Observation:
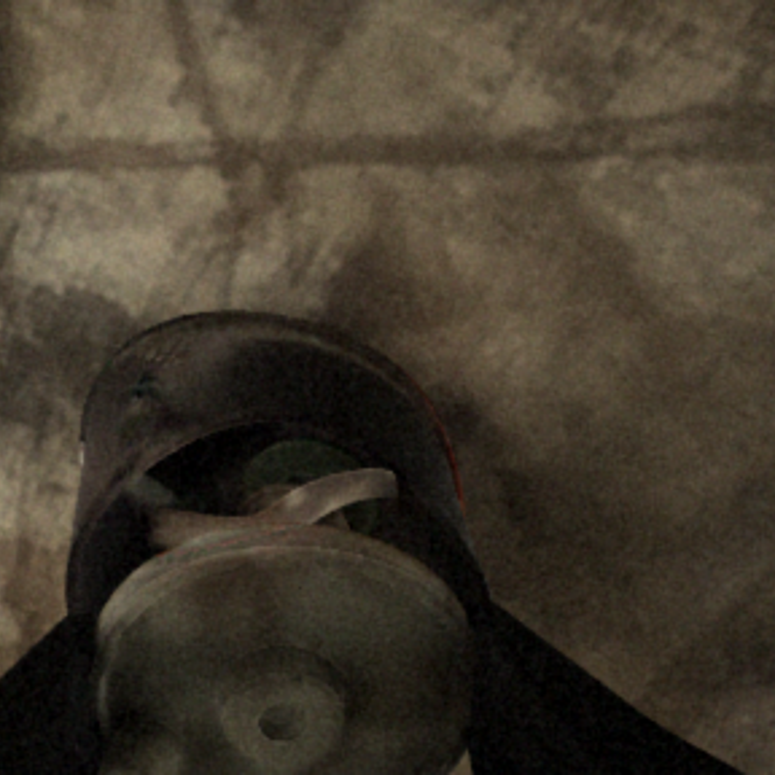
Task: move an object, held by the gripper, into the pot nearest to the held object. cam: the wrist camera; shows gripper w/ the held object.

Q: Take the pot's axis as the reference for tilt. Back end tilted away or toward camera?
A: toward
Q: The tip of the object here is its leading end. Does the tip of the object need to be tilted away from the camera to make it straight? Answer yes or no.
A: no
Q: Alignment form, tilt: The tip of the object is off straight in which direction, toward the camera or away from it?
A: The tip is off straight by 6° away from the camera.
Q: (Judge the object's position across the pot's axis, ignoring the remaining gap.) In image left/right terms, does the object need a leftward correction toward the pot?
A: Yes
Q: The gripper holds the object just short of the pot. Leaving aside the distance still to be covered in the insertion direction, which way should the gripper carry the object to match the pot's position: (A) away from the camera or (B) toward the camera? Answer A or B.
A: A
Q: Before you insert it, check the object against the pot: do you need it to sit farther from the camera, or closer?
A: Farther
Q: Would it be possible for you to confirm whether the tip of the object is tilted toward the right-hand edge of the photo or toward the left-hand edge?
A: It is tilted toward the left-hand edge.
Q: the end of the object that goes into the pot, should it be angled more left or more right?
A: right
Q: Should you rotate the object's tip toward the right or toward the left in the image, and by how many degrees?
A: Toward the right, 13°
